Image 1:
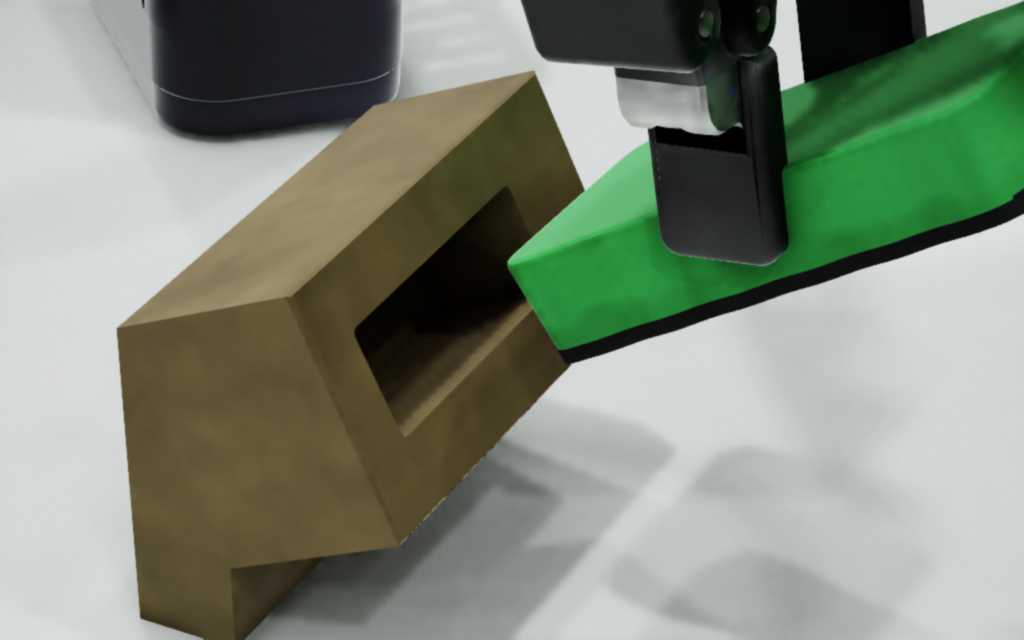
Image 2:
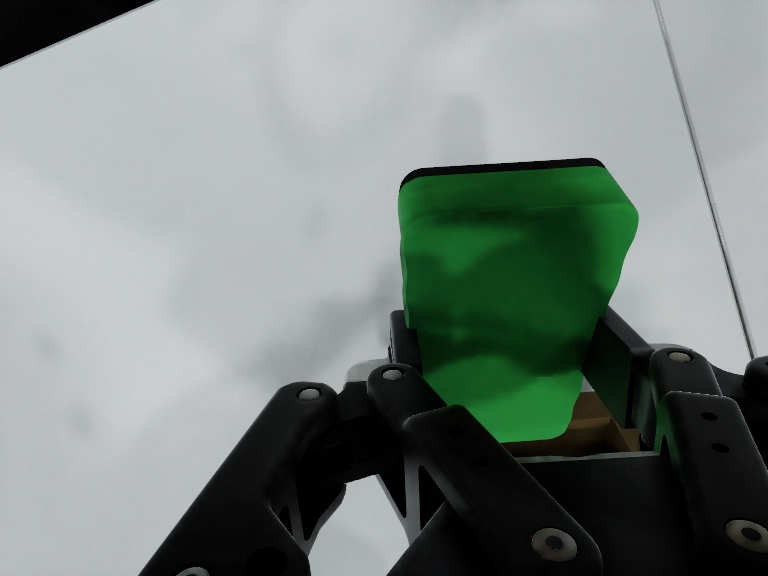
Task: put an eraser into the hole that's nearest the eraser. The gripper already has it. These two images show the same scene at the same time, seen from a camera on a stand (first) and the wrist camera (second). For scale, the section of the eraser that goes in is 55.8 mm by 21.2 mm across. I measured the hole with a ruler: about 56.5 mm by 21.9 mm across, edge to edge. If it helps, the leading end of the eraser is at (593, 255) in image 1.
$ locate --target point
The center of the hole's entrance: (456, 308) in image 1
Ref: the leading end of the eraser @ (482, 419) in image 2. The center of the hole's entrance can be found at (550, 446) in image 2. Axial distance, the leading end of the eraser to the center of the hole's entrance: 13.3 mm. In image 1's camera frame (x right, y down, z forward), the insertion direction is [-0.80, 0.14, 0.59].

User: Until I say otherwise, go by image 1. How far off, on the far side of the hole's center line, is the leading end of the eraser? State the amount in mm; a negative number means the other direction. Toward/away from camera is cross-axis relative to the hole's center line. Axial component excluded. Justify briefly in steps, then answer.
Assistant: Image 1: leading end at (593, 255), hole at (456, 308)
Image 2: leading end at (482, 419), hole at (550, 446)
Let g be the gap along the axis, d the offset away from image 1's camera, and s the offset downward in image 1
s ≈ -5.1 mm
In image 1 it looks 25.9 mm out along the axis: 0.8 g + 0.6 d = 25.9
In image 2 it looks -25.1 mm across the axis (right is positive): -1.0 d - 0.06 s = -25.1
Solving: g = 13.3 mm, d = 25.4 mm
So: 25.4
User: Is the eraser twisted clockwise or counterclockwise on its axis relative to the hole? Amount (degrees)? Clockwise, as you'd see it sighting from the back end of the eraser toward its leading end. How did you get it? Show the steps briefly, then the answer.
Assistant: Across its leading end, its midline runs from (566, 204) to (620, 305)
Matched to the hole, that would run from (565, 205) to (620, 304)
So it's rolled about 2° clockwise
So: Clockwise, 2°
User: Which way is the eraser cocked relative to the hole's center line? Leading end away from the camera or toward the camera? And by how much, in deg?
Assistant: Away, 3°
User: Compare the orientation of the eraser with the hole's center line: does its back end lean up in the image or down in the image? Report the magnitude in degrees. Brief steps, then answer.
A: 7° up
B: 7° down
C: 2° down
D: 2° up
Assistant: Leading end at (593, 255)
50 mm back along its center line: (811, 179)
If it were straight, that would be at (828, 212)
The difference has a component of 35.4 px up in the image
At about 5.82 px/mm, that's 35.4 / 5.82 = 6.1 mm
Its back end leans asin(6.1 / 50) = 7° that way, so its leading end points down in the image
So: A
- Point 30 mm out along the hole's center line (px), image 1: (594, 284)
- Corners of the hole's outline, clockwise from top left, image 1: (352, 330), (507, 183), (553, 288), (402, 441)
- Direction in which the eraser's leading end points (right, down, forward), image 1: [-0.74, 0.25, 0.63]
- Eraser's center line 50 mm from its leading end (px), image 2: (494, 329)
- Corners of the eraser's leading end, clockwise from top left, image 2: (413, 399), (541, 391), (555, 440), (418, 449)
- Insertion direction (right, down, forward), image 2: [0.07, 0.80, 0.59]
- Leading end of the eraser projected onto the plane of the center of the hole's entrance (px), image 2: (481, 442)
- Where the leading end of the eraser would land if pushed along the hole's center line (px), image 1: (533, 266)
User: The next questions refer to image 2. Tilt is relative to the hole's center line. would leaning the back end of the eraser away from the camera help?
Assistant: yes
